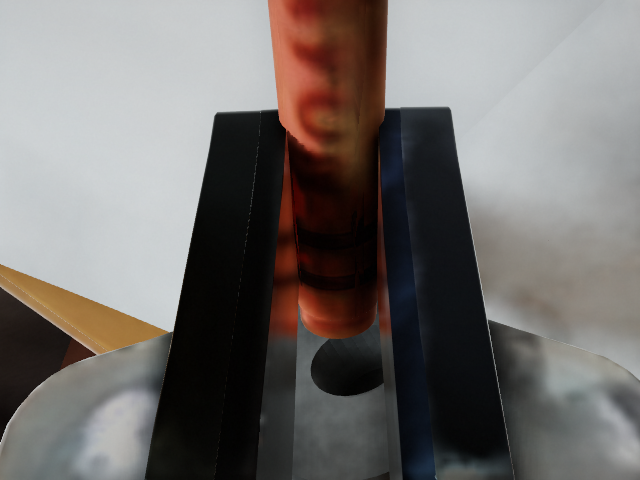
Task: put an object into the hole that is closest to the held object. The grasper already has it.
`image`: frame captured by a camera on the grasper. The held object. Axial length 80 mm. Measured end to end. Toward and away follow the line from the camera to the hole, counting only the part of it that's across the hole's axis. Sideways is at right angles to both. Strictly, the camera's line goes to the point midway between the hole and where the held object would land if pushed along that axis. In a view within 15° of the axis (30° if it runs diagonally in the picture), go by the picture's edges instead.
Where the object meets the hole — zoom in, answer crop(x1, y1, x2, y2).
crop(140, 90, 500, 450)
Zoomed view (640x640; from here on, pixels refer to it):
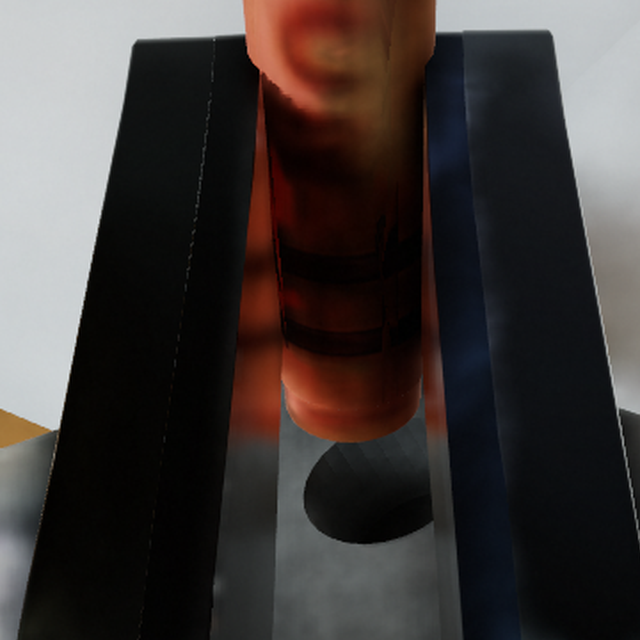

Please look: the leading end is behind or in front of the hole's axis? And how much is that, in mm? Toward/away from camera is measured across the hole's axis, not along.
1.9 mm behind

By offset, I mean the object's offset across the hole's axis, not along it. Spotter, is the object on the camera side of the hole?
No

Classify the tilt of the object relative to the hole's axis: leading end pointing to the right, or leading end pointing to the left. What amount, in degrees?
18.5 deg left

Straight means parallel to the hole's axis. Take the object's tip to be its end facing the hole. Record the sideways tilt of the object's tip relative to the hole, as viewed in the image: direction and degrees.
Left, 18.5°

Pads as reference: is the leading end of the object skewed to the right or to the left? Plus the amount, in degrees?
0.2 deg right

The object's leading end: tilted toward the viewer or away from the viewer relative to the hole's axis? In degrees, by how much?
9.5 deg away

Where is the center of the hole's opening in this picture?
(384, 478)

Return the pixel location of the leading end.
(352, 403)

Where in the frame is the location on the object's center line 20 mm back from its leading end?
(344, 188)

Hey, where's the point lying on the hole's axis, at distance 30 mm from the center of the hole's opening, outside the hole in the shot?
(194, 186)

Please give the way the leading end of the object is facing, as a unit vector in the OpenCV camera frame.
[0.04, 0.71, 0.70]

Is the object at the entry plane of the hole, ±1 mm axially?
No

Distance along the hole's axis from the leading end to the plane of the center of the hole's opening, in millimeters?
6.4 mm

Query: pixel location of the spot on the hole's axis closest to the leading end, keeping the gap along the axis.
(351, 427)

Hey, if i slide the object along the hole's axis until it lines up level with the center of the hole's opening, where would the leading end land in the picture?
(385, 454)

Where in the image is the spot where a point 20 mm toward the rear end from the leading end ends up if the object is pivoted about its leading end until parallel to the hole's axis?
(227, 205)
